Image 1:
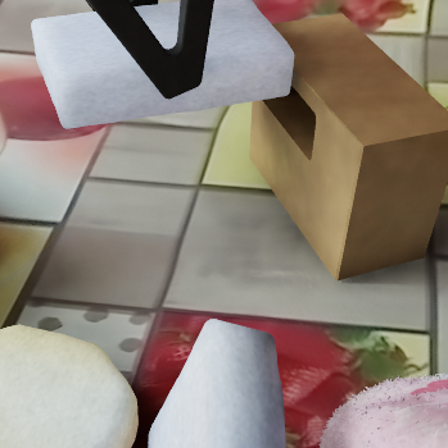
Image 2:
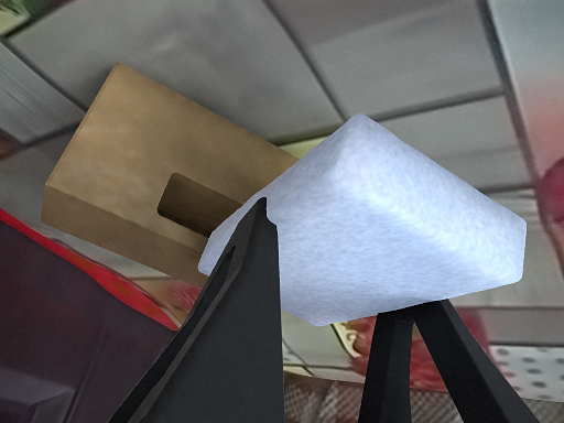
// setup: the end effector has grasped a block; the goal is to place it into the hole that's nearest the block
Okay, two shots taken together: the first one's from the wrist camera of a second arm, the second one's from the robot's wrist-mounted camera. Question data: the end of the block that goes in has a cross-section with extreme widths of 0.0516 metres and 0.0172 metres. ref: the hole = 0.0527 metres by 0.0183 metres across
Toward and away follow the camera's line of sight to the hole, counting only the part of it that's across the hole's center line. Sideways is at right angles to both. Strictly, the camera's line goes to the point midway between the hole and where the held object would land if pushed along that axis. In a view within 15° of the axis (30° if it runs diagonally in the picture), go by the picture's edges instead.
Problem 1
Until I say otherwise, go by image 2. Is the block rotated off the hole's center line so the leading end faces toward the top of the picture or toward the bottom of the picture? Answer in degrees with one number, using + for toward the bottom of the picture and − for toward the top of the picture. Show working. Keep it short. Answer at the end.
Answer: Leading end at (265, 280)
50 mm back along its center line: (341, 246)
If it were straight, that would be at (341, 243)
The difference has a component of 3.6 px toward the bottom of the picture
At about 3.47 px/mm, that's 3.6 / 3.47 = 1.0 mm
Its rear end leans asin(1.0 / 50) = 1° that way, so its leading end points toward the top of the picture
Final answer: -1

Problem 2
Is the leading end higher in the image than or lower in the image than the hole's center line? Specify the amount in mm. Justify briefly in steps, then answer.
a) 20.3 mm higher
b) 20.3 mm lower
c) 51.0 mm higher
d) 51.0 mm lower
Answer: Leading end at (265, 280), hole at (230, 222)
Gap along the axis ≈ 0.9 mm
Pushed straight in, it lands at (264, 281)
Its miss has a component of 53.5 px toward the bottom of the picture
Scale that way ≈ 2.64 px/mm
Offset = 53.5 / 2.64 = 20.3 mm
Final answer: b

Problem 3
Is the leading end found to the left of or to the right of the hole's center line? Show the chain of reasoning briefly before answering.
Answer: Leading end at (265, 280), hole at (230, 222)
Gap along the axis ≈ 0.9 mm
Pushed straight in, it lands at (264, 281)
Its miss has a component of 35.9 px to the right
Scale that way ≈ 2.56 px/mm
Offset = 35.9 / 2.56 = 14.0 mm
Final answer: right

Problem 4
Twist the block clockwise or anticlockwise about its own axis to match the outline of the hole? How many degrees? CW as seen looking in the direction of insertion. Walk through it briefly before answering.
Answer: Across its leading end, its midline runs from (202, 250) to (323, 308)
Matched to the hole, that would run from (201, 252) to (323, 306)
So it's rolled about 2° clockwise
Final answer: anticlockwise, 2 degrees

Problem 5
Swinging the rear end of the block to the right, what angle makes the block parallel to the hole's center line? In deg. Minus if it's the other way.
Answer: 0
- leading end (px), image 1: (269, 43)
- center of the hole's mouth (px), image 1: (286, 106)
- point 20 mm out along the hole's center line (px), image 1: (240, 114)
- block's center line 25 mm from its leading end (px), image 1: (210, 51)
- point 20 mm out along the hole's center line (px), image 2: (252, 204)
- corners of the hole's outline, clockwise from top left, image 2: (173, 170), (297, 230), (285, 272), (154, 213)
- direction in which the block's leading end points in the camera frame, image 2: [-0.45, 0.31, 0.84]
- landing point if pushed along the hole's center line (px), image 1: (271, 42)
